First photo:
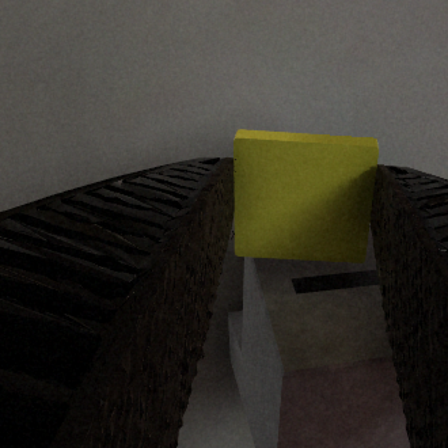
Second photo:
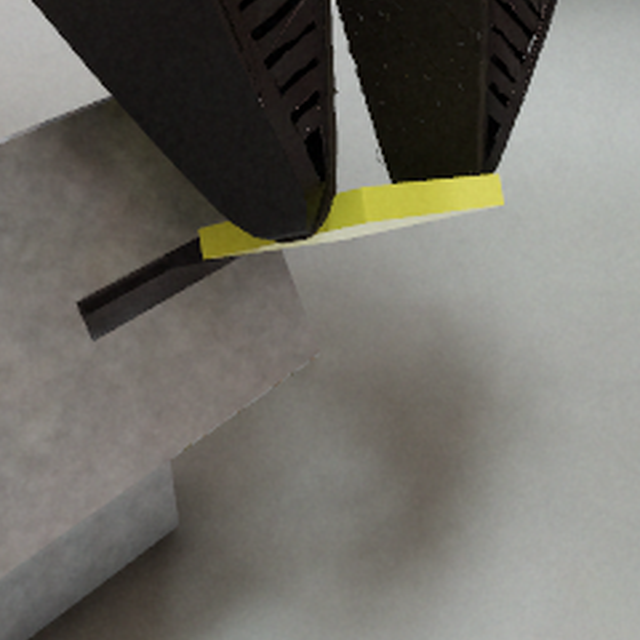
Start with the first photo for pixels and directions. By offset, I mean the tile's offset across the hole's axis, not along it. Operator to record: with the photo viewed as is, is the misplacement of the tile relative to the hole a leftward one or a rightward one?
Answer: Leftward
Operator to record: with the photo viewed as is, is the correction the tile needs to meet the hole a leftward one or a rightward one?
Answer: Rightward
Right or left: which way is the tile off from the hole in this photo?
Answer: It's off to the left.
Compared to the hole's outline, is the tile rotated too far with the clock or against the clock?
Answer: with
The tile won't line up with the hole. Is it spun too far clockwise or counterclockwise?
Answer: It's spun 16° too far clockwise.
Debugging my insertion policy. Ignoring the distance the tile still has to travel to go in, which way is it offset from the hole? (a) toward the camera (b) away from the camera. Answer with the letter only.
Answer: a
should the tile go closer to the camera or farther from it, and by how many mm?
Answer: farther from the camera, 4 mm
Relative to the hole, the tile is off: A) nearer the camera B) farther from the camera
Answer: A
